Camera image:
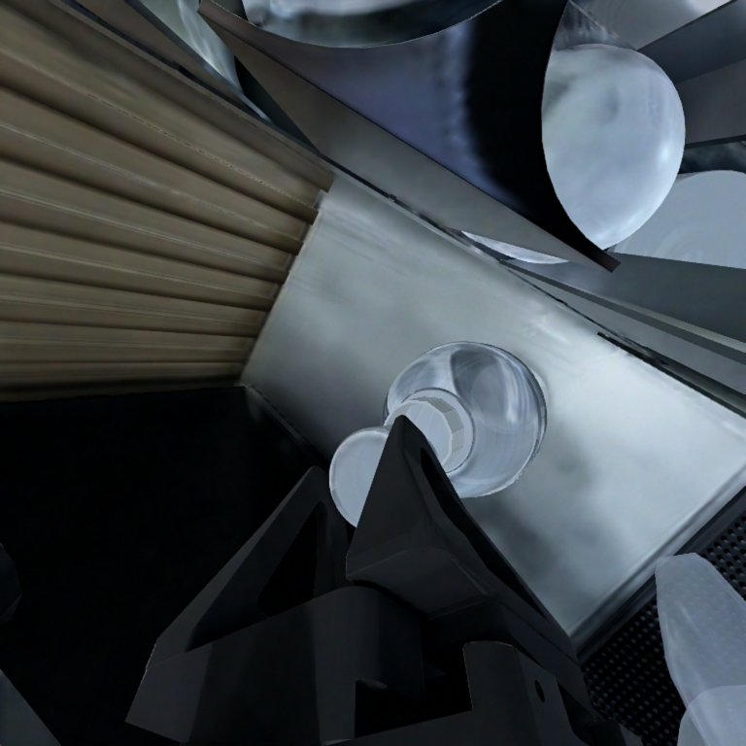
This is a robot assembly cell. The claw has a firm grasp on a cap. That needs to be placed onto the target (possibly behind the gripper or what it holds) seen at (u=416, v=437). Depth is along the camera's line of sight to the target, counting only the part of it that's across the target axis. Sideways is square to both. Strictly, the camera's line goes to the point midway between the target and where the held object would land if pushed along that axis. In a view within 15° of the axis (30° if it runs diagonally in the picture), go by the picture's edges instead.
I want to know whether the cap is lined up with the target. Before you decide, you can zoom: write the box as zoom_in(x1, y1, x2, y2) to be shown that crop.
zoom_in(300, 310, 520, 530)
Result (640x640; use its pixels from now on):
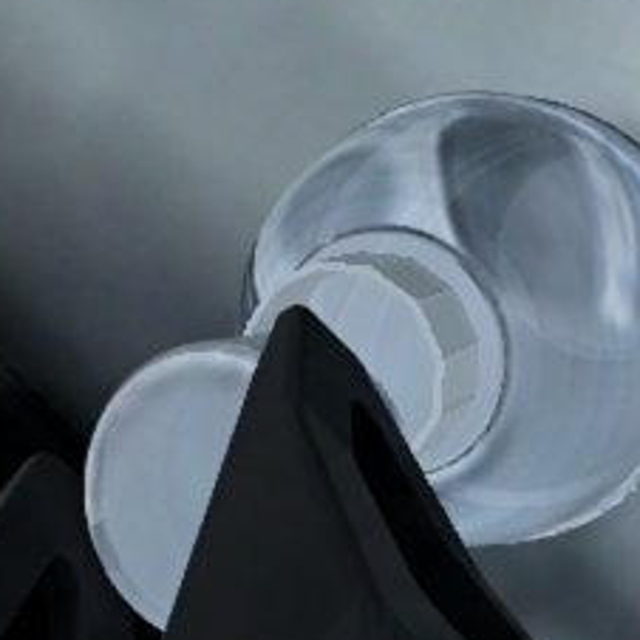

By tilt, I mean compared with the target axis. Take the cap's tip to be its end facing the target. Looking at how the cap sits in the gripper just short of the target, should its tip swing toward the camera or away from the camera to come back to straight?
Its tip should swing 7° toward the camera.

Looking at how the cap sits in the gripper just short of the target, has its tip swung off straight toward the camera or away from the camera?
Its tip has swung 7° away from the camera.

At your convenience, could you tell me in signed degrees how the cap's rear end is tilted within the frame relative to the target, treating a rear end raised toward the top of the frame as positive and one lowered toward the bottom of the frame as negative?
+8°

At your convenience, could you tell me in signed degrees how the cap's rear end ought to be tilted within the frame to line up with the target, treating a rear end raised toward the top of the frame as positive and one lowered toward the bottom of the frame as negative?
-8°
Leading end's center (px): (274, 477)
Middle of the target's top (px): (337, 370)
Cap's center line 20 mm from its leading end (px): (209, 488)
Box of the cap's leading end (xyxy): [148, 331, 415, 631]
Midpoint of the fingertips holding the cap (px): (188, 410)
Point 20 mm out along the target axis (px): (281, 393)
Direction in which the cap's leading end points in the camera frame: [0.47, 0.15, 0.87]
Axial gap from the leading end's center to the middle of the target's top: 0.024 m
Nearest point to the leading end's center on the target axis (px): (270, 398)
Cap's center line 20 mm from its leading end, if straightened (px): (203, 515)
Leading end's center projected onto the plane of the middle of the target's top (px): (341, 441)
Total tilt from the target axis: 11°
